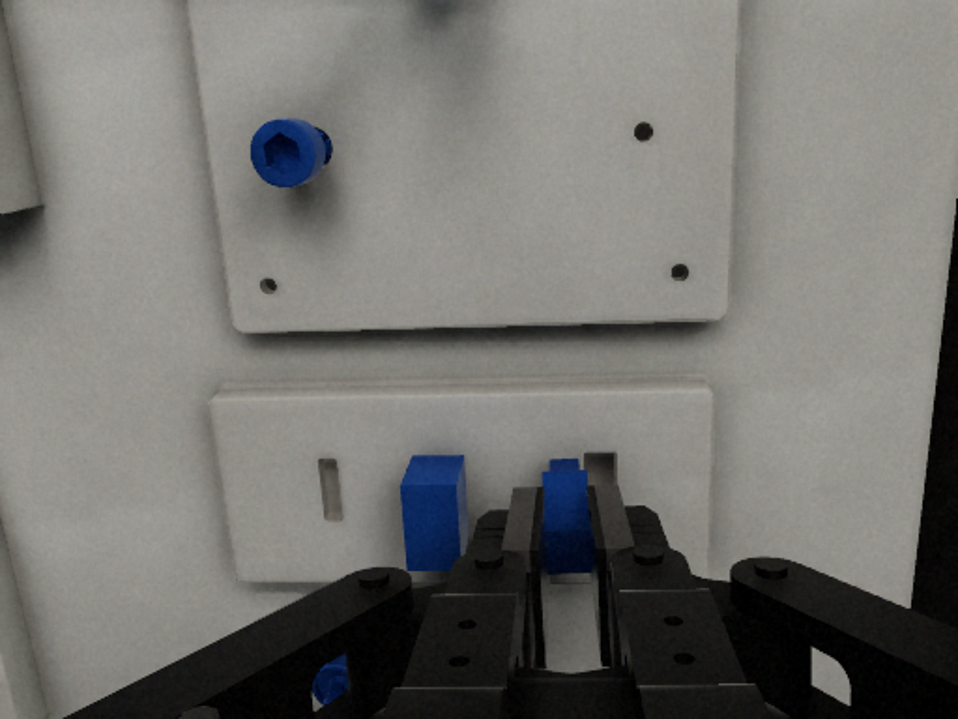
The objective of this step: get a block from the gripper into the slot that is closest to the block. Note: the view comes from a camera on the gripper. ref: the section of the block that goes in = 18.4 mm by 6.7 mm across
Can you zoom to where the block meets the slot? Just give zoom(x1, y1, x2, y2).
zoom(490, 410, 680, 600)
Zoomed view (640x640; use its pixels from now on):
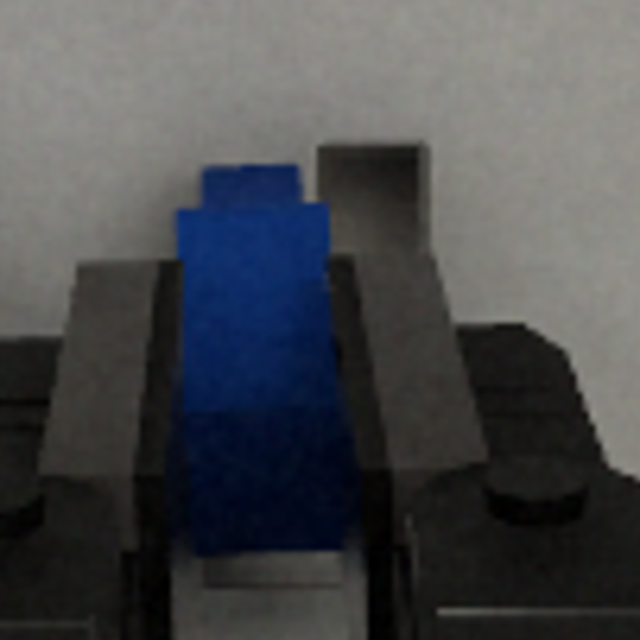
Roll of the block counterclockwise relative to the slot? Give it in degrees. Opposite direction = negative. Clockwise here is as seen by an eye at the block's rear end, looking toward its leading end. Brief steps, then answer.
Across its leading end, its midline runs from (208, 291) to (307, 287)
Matched to the slot, that would run from (208, 291) to (307, 288)
So it's rolled about 1° counterclockwise
Answer: +1
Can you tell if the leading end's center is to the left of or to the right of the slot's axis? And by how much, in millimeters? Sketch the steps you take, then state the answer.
Leading end at (257, 289), slot at (376, 274)
Gap along the axis ≈ 2.6 mm
Pushed straight in, it lands at (257, 273)
Its miss has a component of 118.5 px left
Scale that way ≈ 14.64 px/mm
Offset = 118.5 / 14.64 = 8.1 mm
Answer: 8.1 mm left
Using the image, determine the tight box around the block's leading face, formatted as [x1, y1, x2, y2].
[200, 162, 313, 413]
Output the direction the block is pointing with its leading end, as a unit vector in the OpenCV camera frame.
[0.08, -0.29, 0.95]
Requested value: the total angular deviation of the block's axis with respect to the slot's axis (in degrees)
1
